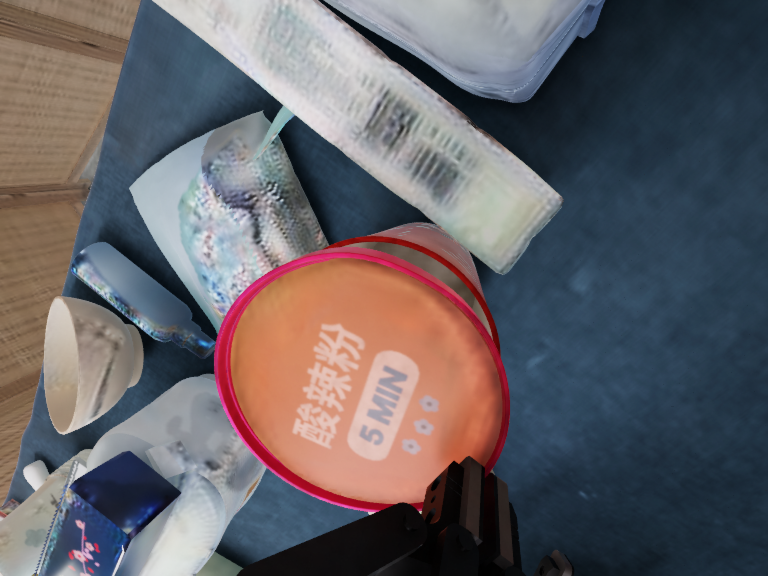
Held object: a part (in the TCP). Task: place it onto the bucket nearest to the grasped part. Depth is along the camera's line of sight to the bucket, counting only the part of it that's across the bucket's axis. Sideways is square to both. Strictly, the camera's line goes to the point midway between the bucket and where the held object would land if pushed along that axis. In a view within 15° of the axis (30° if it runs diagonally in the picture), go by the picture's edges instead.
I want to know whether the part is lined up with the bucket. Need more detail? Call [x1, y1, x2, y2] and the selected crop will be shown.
[100, 116, 560, 576]
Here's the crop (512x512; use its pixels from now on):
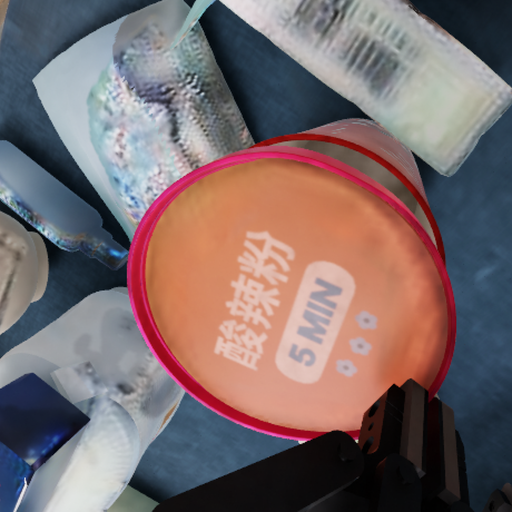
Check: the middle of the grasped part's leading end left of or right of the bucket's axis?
Left
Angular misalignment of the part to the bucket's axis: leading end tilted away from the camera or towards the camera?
Away
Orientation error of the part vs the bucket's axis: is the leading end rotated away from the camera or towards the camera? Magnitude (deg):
Away, 2°
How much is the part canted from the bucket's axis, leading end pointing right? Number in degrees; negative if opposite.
0
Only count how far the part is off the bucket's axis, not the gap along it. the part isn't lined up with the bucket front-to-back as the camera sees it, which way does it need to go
forward, toward the camera
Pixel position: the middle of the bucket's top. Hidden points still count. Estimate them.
[313, 262]
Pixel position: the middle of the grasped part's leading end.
[291, 297]
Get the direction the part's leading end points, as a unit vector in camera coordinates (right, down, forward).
[0.23, -0.30, 0.93]
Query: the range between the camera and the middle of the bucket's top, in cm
19.6 cm
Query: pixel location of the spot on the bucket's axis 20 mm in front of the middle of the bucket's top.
[300, 286]
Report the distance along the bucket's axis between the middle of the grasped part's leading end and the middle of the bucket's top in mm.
22.2 mm
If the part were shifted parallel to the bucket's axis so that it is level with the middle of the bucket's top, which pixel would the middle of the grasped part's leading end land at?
[307, 270]
